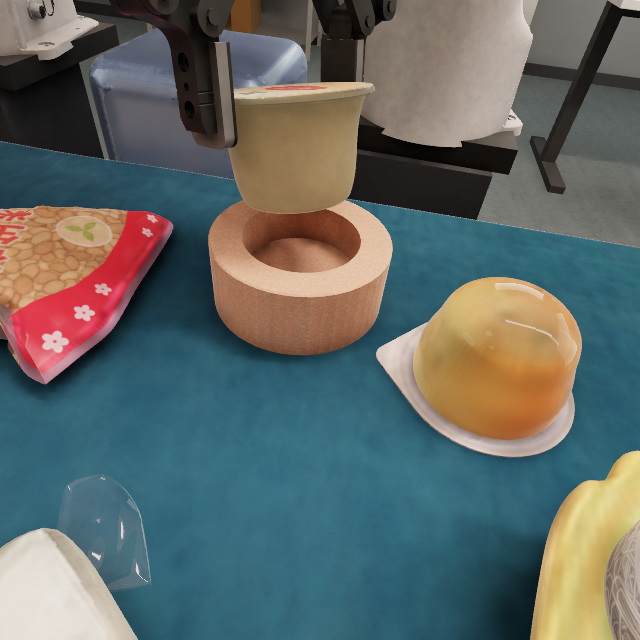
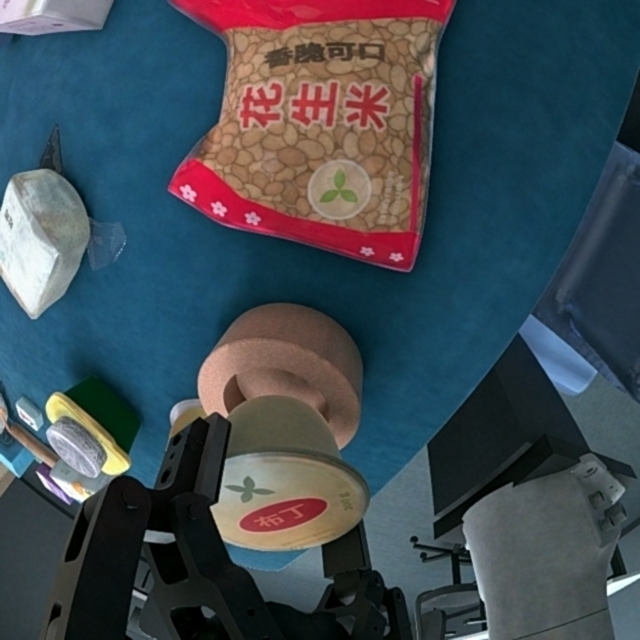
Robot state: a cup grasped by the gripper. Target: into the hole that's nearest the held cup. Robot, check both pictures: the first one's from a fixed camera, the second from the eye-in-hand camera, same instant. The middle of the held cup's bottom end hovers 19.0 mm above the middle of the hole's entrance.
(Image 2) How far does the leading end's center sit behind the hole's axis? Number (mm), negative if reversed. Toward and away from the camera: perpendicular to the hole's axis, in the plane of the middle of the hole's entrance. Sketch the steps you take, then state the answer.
Image 2: leading end at (275, 433), hole at (274, 410)
Image 1: leading end at (297, 198), hole at (301, 235)
Let g be the gap along the axis, d the offset away from image 2's camera, and s the offset to the right in image 2
s ≈ 4.4 mm
In image 2 it looks 11.2 mm out along the axis: 0.74 g + 0.68 d - 0.01 s = 11.2
In image 1 it looks -3.4 mm across the axis (right is positive): 0.99 d + 0.13 s = -3.4
Solving: g = 18.9 mm, d = -4.0 mm
=> -4.0
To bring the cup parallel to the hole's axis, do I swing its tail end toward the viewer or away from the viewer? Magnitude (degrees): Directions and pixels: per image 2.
away, 9°
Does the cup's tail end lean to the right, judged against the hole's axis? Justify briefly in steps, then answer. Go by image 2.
Leading end at (275, 433)
50 mm back along its center line: (277, 513)
If it were straight, that would be at (248, 515)
The difference has a component of 25.7 px to the right
At about 2.4 px/mm, that's 25.7 / 2.4 = 10.7 mm
Its tail end leans asin(10.7 / 50) = 12° that way, so its leading end points to the left
=> yes
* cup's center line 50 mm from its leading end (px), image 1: (288, 88)
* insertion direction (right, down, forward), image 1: [-0.08, 0.71, 0.70]
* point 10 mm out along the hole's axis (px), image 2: (270, 423)
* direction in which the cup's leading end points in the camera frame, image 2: [-0.12, -0.40, 0.91]
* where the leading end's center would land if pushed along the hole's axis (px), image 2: (283, 408)
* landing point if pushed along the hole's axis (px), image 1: (295, 230)
